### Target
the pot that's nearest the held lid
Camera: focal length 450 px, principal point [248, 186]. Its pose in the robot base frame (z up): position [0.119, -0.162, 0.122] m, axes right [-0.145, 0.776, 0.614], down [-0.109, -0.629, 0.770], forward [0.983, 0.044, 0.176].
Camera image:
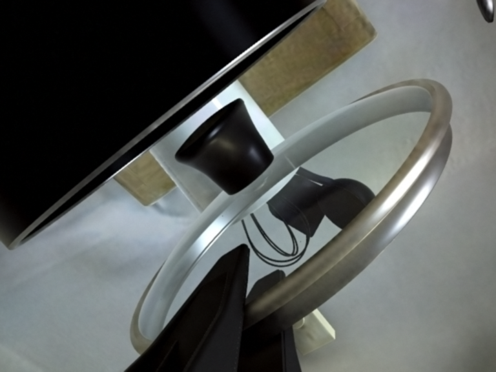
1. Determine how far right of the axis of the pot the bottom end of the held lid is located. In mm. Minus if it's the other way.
+11.5

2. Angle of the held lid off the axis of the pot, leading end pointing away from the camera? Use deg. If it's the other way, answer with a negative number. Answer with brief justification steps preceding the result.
Leading end at [204, 121]
50 mm back along its center line: [276, 204]
If it were straight, that would be at [273, 207]
The difference has a component of 0.4 px away from the camera
At about 0.54 px/mm, that's 0.4 / 0.54 = 0.7 mm
Its tail end leans asin(0.7 / 50) = 1° that way, so its leading end points towards the camera
Answer: -1

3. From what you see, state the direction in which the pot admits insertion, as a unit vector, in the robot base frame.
[0.00, 0.00, -1.00]

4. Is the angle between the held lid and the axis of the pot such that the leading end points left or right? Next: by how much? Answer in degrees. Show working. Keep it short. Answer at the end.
Leading end at [204, 121]
50 mm back along its center line: [276, 204]
If it were straight, that would be at [273, 207]
The difference has a component of 3.9 px right
At about 2.17 px/mm, that's 3.9 / 2.17 = 1.8 mm
Its tail end leans asin(1.8 / 50) = 2° that way, so its leading end points left
Answer: Left, 2 deg

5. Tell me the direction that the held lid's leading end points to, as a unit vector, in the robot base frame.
[-0.01, -0.04, -1.00]
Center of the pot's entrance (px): [174, 124]
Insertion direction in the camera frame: [-0.61, -0.77, -0.18]
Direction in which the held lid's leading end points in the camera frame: [-0.64, -0.74, -0.19]
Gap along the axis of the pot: 7.2 mm
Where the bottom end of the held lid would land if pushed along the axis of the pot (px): [194, 108]
